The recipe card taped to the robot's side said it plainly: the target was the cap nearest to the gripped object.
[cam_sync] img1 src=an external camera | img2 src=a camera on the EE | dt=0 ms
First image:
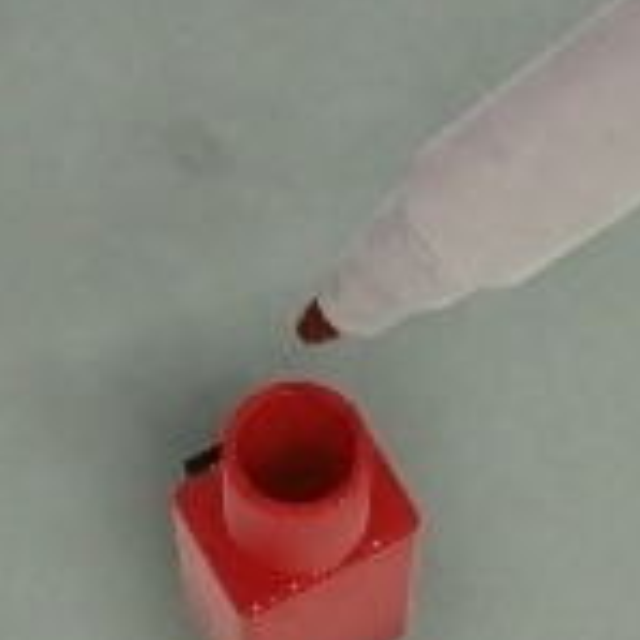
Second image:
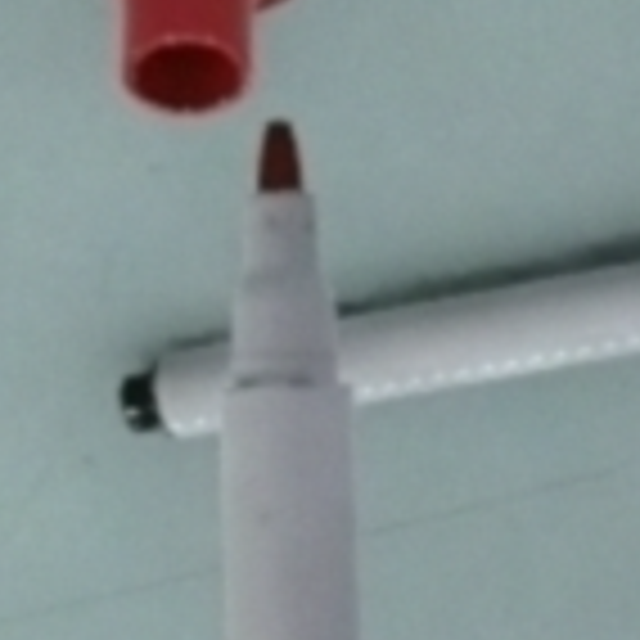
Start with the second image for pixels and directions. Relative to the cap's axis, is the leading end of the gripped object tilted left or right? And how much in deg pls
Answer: 1 degree left

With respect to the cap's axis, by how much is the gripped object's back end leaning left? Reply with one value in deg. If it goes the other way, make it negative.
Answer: -1

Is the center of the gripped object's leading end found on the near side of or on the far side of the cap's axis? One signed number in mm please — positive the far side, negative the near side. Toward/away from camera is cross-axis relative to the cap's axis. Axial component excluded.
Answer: 0.4

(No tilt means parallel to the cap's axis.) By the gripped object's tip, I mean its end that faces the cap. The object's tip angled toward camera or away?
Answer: toward

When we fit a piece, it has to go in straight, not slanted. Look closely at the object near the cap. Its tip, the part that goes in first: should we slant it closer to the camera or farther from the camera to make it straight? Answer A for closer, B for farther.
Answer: B

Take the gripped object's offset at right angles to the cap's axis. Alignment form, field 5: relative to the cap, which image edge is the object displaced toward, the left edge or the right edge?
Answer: Right edge

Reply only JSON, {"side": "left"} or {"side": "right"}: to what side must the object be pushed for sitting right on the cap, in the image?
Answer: {"side": "left"}

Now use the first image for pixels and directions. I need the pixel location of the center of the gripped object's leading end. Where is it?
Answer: (306, 332)

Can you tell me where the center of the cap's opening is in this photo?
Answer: (296, 448)

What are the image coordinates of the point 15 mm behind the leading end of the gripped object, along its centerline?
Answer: (441, 236)

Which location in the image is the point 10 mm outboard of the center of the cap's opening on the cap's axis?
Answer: (296, 382)

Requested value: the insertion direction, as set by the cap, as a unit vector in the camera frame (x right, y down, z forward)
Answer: [-0.03, 0.39, 0.92]

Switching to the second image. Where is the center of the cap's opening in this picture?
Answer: (187, 76)

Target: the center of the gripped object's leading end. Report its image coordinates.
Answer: (278, 119)

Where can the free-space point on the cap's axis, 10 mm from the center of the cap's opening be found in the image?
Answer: (186, 192)

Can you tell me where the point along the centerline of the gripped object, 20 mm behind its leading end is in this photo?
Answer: (287, 413)

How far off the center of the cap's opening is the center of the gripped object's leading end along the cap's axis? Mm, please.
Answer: 3.6 mm

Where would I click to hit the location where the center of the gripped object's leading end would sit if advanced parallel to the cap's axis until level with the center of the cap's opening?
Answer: (277, 79)

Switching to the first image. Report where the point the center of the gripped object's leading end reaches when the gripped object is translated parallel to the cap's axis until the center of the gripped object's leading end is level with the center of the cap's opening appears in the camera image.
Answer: (306, 357)
